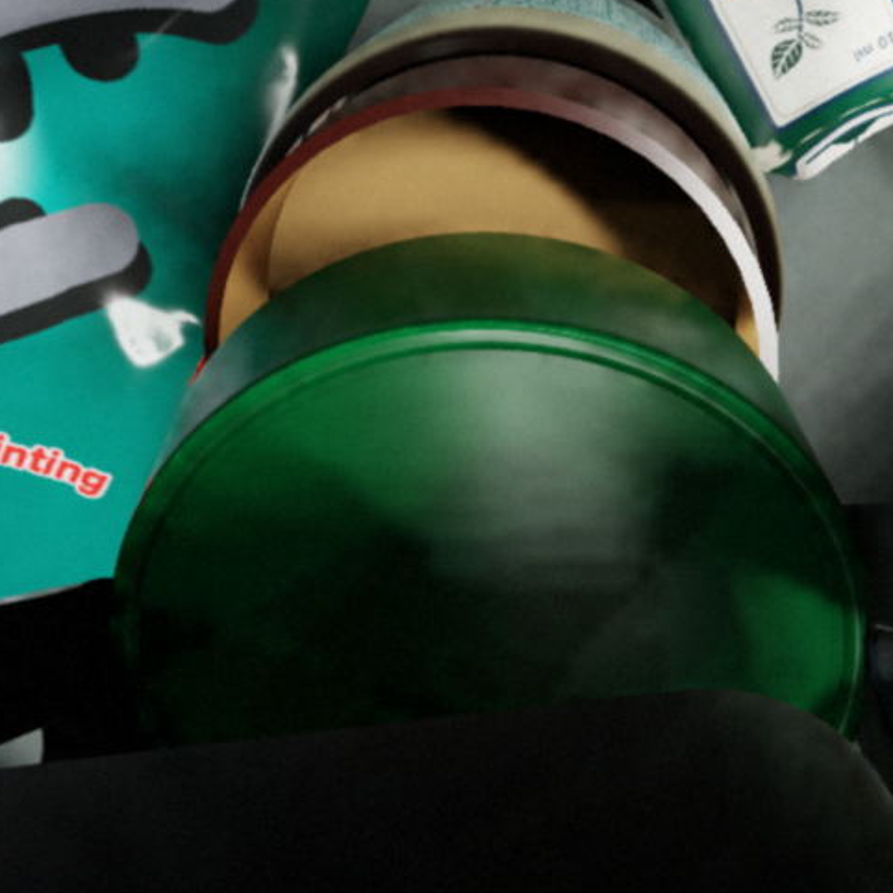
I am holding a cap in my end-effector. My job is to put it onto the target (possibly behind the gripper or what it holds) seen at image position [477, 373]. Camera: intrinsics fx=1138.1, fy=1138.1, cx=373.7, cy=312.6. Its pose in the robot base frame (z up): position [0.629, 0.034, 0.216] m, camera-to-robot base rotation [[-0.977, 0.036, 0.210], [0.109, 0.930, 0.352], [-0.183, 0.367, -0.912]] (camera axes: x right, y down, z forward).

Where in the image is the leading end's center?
[478, 540]

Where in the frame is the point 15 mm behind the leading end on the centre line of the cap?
[481, 632]

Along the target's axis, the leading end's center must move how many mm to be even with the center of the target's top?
6 mm

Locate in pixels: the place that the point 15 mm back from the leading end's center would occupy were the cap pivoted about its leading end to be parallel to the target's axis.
[462, 630]

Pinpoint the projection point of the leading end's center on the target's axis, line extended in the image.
[471, 398]

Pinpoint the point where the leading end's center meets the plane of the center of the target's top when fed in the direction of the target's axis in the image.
[483, 509]

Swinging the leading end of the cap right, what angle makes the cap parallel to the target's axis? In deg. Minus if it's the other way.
6.7

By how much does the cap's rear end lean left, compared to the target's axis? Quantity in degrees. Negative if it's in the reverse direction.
-6.7

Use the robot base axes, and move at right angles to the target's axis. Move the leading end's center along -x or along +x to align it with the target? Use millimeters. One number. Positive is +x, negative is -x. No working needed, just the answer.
-1

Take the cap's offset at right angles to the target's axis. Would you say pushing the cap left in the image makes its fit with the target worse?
No

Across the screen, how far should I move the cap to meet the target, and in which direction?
4 mm to the left

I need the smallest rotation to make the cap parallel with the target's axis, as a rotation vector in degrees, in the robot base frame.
[1, 7, 0]

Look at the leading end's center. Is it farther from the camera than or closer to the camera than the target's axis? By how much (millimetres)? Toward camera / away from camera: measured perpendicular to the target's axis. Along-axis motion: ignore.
16 mm farther

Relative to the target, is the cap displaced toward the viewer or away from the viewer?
Away from the viewer

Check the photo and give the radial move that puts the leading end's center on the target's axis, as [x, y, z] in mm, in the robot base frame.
[-0.6, -16.2, 0.0]

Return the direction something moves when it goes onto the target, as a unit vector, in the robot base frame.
[0.00, 0.00, -1.00]
